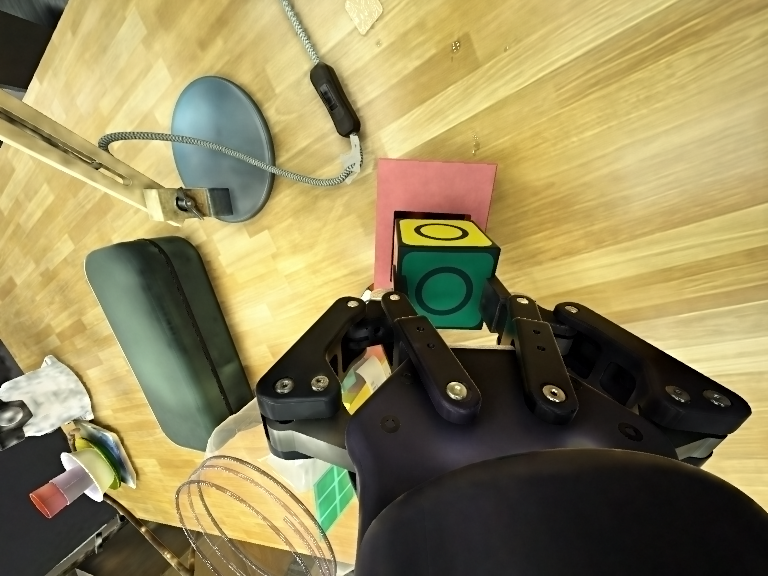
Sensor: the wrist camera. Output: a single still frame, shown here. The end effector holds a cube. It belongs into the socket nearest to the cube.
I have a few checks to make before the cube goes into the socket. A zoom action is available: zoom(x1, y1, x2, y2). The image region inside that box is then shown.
zoom(360, 190, 500, 330)
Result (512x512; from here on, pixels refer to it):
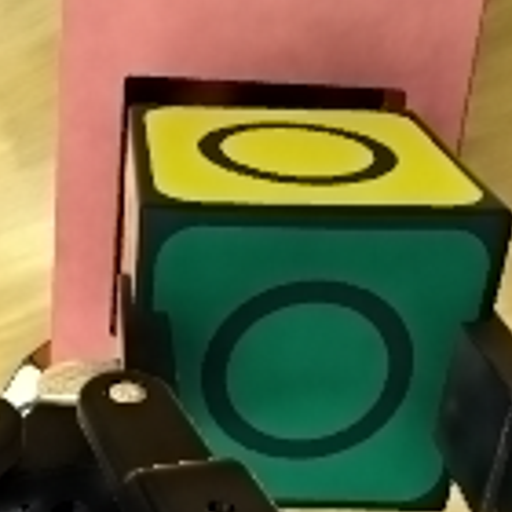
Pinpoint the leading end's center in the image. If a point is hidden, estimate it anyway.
[257, 238]
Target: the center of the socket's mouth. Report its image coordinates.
[250, 220]
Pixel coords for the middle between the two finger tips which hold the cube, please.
[288, 324]
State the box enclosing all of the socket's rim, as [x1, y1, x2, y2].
[109, 74, 408, 353]
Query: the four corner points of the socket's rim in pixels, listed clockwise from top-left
[123, 74], [408, 89], [367, 353], [109, 337]
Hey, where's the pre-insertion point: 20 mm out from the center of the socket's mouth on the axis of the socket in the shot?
[259, 245]
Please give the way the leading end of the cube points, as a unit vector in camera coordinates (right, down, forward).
[0.01, -0.48, 0.88]
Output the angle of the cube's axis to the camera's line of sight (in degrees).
23.6
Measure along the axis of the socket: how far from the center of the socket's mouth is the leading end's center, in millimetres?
Hard to tell from nearly end-on: about 0 to 22 mm. A look from the side would help.
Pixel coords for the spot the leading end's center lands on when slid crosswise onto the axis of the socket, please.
[253, 226]
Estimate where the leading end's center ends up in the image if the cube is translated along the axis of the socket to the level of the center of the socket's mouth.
[255, 231]
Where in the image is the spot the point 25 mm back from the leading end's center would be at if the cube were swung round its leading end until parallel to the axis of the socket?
[269, 274]
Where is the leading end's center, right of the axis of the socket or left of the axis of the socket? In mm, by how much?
1 mm right
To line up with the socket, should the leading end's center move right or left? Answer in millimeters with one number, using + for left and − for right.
1
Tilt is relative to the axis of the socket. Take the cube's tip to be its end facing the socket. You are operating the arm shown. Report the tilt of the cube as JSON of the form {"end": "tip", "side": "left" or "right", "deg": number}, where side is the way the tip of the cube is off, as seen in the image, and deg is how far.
{"end": "tip", "side": "left", "deg": 3.3}
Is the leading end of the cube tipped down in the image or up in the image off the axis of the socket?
up
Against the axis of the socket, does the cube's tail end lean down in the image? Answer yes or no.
yes
